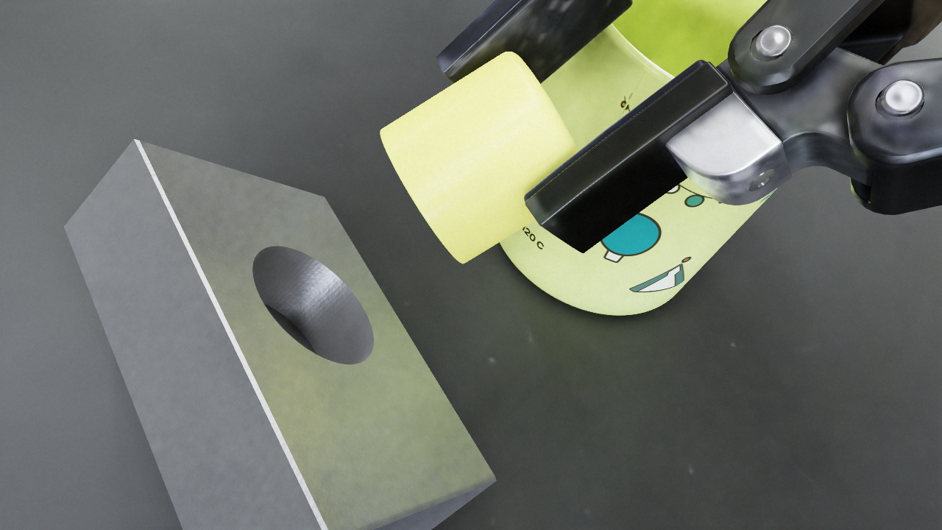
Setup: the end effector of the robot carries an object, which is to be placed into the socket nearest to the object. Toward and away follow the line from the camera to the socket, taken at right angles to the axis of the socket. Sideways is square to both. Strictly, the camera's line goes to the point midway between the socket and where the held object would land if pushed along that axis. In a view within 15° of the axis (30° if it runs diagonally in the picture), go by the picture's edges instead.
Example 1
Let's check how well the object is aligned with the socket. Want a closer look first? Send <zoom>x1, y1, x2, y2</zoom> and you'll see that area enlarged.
<zoom>120, 50, 590, 520</zoom>
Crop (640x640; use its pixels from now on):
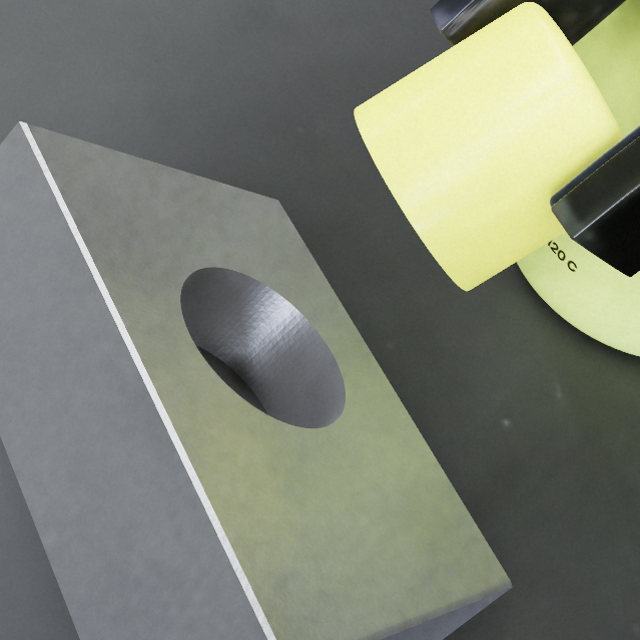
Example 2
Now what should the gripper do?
Swing the object's tail end 12° toward the top of the picture and 9° toward the viewer, pivoting on its leading end. Shift the object 1.7 mm away from the viewer. Then guide it straight in.
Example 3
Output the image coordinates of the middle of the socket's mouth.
(268, 345)
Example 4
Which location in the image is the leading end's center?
(412, 200)
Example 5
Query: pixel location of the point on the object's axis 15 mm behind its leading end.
(501, 146)
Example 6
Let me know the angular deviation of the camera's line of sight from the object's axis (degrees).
83
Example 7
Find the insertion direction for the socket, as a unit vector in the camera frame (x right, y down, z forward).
[-0.71, 0.64, 0.30]
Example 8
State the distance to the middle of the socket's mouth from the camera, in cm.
14.6 cm
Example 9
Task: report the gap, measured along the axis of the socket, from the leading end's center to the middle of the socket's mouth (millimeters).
34.3
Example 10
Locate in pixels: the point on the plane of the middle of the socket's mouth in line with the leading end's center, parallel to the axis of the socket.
(262, 347)
